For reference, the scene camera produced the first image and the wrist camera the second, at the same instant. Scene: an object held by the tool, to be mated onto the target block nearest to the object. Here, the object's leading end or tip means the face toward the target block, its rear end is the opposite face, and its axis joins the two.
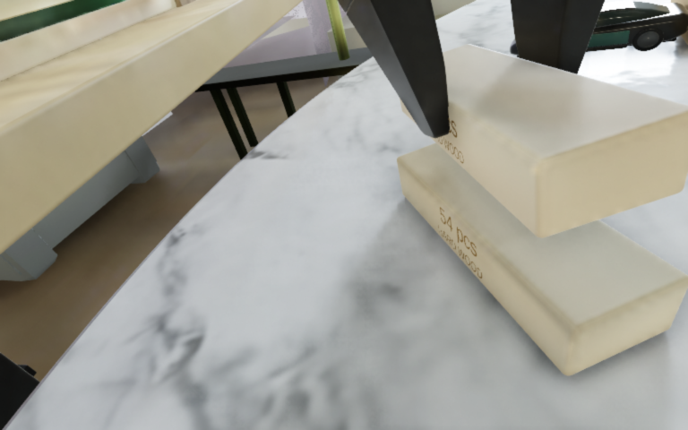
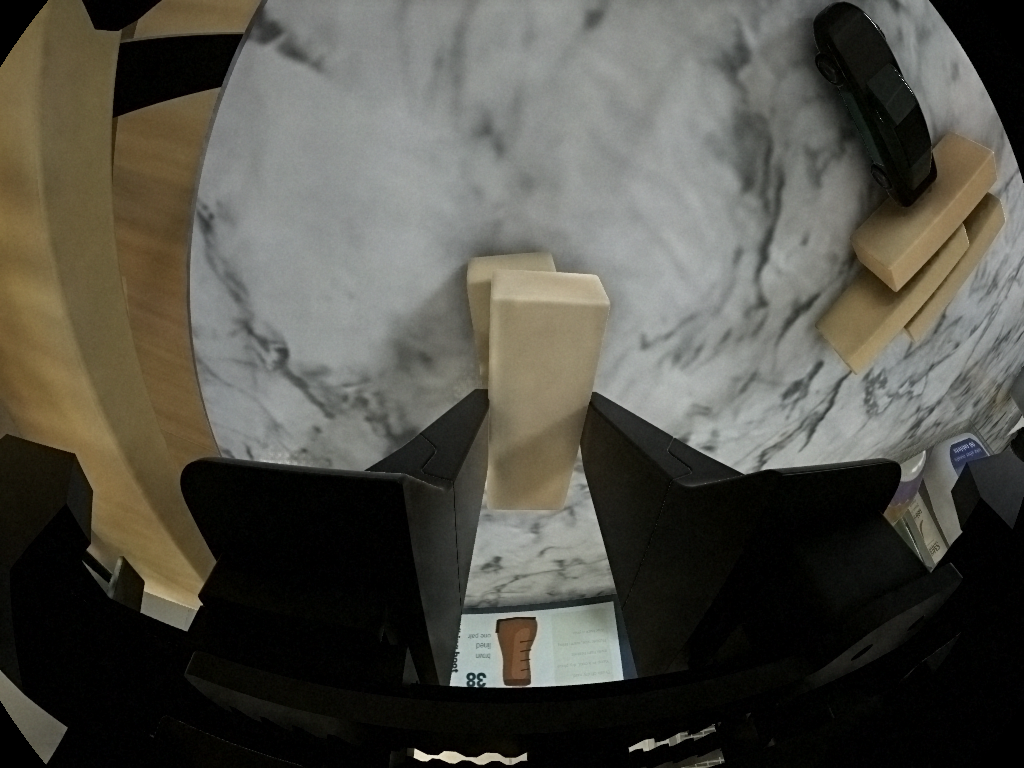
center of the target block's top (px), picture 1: (500, 197)
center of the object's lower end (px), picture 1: (495, 139)
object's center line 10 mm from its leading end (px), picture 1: (492, 99)
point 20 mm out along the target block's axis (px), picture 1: (500, 124)
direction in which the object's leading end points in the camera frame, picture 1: [0.27, 0.80, 0.53]
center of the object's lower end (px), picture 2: (533, 393)
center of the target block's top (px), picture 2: (520, 382)
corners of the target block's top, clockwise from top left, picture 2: (464, 281), (559, 273), (558, 451), (493, 456)
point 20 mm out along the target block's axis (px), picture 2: (524, 430)
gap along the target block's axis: 12 mm
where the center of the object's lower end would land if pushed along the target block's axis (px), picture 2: (530, 365)
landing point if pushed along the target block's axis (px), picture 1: (495, 181)

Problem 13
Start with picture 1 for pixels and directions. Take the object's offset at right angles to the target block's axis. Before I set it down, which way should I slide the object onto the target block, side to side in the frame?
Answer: Right

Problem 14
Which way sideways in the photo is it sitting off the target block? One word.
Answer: left

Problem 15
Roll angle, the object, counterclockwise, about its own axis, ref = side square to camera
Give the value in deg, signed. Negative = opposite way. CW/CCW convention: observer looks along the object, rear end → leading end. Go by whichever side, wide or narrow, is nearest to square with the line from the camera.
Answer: 26.3

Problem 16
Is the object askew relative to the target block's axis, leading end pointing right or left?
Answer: right

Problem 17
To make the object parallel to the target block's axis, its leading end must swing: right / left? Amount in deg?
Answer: 2.8 degrees left

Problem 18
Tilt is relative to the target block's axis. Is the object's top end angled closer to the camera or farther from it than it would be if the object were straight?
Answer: It's angled farther from the camera.

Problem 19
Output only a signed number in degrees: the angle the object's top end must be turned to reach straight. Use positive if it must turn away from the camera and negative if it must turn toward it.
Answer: -2.6

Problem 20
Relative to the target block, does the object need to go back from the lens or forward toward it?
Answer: Forward toward the lens, 7 mm.

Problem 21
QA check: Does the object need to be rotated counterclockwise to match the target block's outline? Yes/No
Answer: Yes

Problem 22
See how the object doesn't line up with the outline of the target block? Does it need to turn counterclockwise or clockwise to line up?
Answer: counterclockwise

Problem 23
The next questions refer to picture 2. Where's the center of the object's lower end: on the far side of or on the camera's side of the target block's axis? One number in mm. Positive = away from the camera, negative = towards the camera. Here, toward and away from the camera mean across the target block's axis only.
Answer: -7

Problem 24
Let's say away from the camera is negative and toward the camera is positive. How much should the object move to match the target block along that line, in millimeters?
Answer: -7 mm
